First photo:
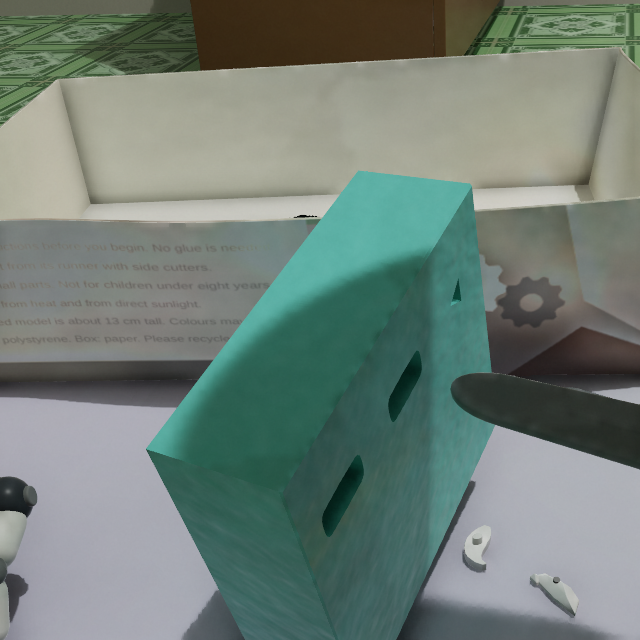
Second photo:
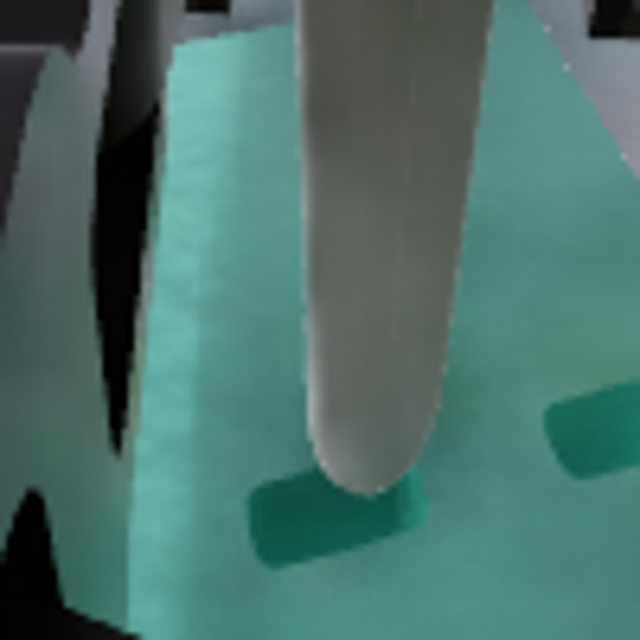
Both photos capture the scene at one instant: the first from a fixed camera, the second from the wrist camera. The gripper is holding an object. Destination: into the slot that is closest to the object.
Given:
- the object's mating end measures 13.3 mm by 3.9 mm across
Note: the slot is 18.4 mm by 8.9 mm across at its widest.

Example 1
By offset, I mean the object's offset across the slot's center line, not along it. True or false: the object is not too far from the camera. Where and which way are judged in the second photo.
True

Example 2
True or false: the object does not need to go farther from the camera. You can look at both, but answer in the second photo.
False

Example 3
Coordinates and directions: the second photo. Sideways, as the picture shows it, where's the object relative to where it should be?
Too far right

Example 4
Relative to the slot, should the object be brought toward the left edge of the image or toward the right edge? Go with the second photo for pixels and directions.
It should be brought toward the left edge.

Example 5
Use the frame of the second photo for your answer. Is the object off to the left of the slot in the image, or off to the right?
It's off to the right.

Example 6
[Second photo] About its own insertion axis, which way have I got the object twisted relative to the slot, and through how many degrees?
Counterclockwise, through 3.5 degrees.

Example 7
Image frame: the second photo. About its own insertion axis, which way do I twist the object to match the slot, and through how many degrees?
Clockwise, through 3.5 degrees.

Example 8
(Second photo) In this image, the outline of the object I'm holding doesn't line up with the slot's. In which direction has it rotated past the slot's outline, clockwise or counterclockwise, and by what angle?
Counterclockwise, 3.5°.

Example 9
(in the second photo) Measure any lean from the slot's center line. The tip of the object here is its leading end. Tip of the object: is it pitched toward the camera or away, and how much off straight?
Toward, 2.2°

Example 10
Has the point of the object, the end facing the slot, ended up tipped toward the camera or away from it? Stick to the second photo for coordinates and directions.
Toward the camera

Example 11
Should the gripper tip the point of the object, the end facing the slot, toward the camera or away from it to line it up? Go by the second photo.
Away from it
